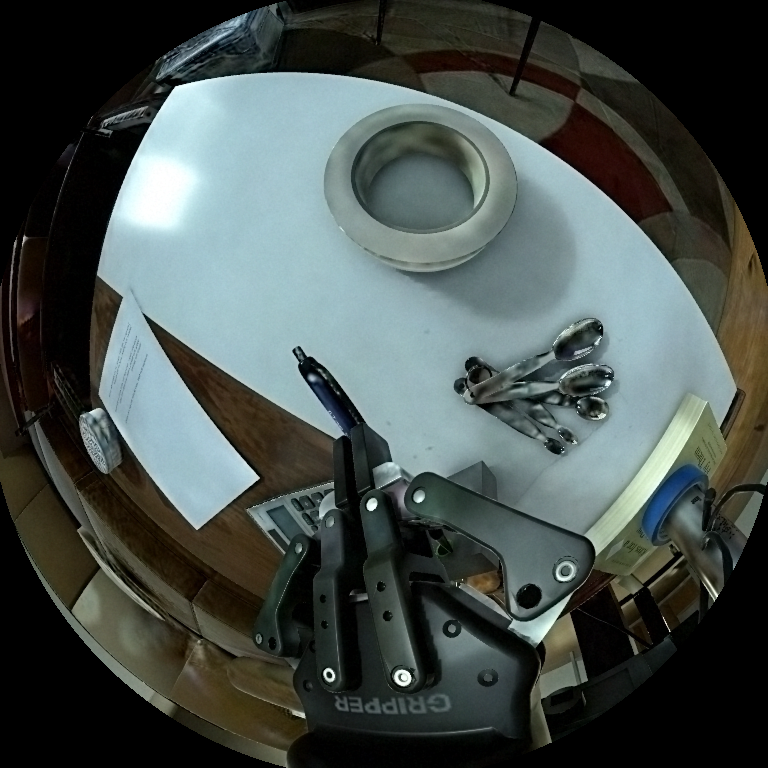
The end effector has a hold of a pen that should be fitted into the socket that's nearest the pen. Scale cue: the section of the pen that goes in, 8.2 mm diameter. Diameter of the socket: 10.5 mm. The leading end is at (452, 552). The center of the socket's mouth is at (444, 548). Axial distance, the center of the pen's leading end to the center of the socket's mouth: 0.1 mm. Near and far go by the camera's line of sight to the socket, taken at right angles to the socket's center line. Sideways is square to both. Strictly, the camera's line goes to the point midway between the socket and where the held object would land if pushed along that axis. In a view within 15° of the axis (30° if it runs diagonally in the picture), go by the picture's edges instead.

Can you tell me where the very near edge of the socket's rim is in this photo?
(448, 551)
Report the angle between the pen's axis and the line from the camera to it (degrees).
50 deg
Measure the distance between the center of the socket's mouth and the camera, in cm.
17.9 cm
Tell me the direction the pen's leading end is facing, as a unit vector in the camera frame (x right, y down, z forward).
[0.58, 0.81, 0.05]
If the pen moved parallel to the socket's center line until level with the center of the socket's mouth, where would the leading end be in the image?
(452, 552)
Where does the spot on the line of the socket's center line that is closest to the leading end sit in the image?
(444, 548)
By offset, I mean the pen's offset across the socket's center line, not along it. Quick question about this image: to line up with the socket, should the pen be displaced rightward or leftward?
It should be displaced leftward.
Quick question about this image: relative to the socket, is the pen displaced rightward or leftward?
It's displaced rightward.
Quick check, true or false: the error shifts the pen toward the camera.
True
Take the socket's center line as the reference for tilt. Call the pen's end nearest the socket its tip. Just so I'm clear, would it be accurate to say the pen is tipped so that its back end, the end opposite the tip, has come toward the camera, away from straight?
No
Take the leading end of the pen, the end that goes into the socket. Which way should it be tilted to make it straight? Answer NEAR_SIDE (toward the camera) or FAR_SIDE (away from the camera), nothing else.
FAR_SIDE
